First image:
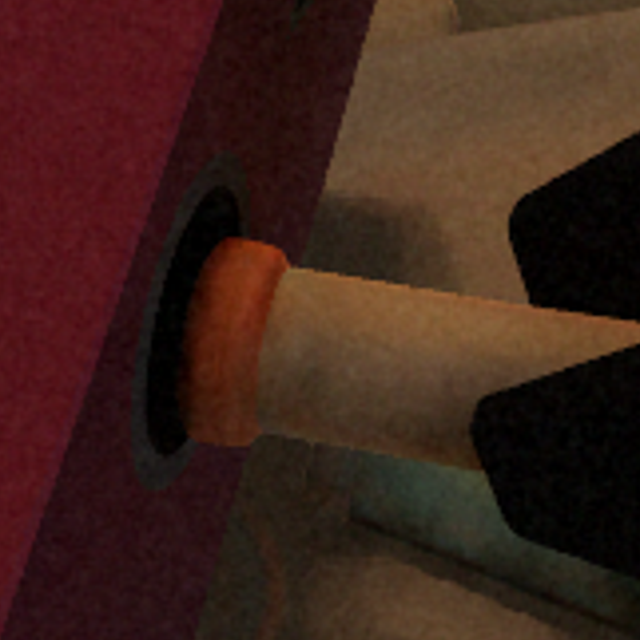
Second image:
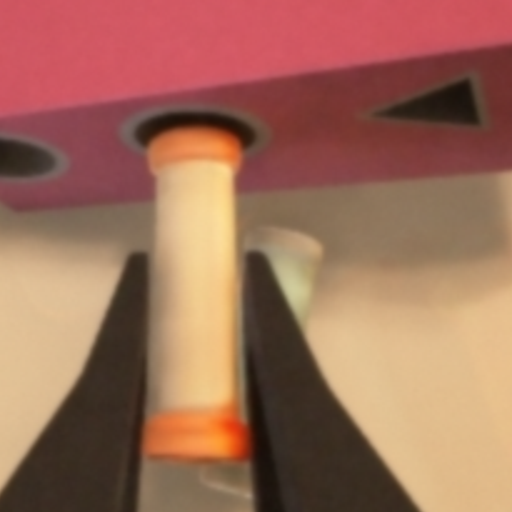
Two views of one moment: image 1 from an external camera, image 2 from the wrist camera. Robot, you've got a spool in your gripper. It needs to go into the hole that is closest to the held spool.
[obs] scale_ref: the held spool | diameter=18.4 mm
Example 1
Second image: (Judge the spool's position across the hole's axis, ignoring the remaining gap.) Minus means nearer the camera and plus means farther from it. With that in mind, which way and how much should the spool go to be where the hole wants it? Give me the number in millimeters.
-2 mm
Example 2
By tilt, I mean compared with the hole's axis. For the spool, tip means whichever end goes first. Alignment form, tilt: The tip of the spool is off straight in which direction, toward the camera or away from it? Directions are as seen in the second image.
The tip is off straight by 2° away from the camera.
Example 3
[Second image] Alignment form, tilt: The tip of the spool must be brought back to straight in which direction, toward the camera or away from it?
The tip must be brought back 2° toward the camera.
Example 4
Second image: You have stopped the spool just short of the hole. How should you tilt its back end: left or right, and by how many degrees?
Left, 2°
